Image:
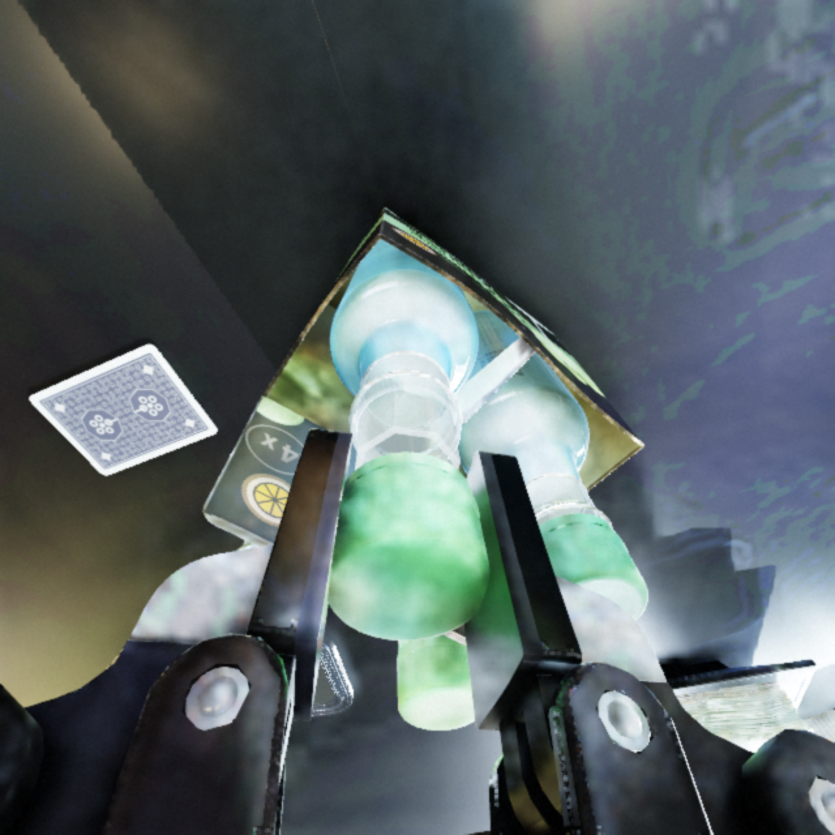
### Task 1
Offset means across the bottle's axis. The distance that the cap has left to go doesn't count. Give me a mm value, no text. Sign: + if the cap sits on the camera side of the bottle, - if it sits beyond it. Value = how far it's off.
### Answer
-4.3

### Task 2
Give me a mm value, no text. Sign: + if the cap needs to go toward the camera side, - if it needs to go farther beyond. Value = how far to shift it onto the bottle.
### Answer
4.3
